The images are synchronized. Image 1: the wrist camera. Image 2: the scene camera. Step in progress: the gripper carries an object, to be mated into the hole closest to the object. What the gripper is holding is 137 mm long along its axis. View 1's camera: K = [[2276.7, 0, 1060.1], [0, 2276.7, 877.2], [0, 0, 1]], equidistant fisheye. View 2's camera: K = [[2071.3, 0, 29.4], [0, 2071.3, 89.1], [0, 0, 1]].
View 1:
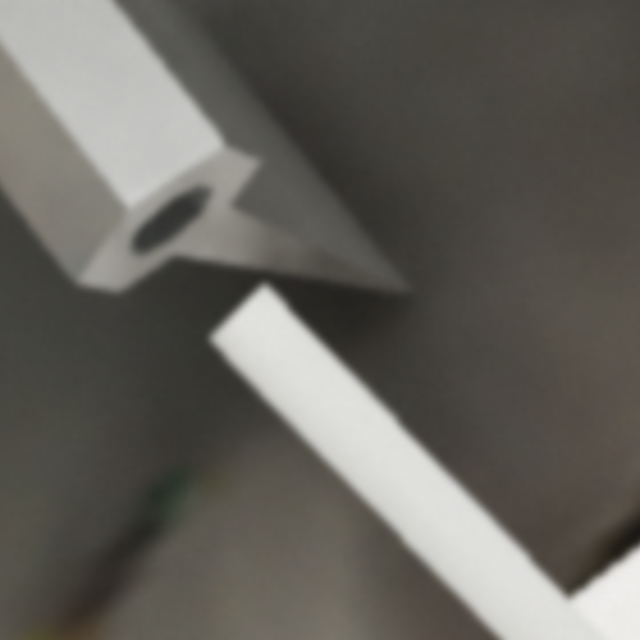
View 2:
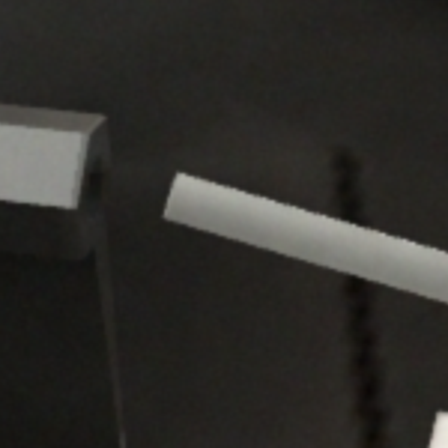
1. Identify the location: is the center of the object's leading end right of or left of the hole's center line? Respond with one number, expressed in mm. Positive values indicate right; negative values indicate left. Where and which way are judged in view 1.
-0.2

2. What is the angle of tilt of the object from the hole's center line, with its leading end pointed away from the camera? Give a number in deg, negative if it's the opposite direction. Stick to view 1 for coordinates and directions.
-16

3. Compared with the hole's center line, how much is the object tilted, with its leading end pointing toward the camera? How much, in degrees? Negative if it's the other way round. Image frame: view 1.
16

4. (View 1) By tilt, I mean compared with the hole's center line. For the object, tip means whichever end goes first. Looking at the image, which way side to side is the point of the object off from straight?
Left
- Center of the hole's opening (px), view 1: (170, 220)
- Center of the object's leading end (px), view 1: (237, 311)
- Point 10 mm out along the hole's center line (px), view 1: (269, 346)
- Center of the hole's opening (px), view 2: (94, 187)
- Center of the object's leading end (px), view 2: (170, 195)
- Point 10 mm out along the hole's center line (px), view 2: (202, 200)
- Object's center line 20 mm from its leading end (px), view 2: (382, 258)
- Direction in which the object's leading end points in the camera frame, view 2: [-0.96, -0.29, 0.01]
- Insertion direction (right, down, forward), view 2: [-0.96, -0.10, 0.25]
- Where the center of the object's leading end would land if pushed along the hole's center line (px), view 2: (94, 186)
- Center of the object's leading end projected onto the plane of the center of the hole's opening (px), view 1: (166, 221)
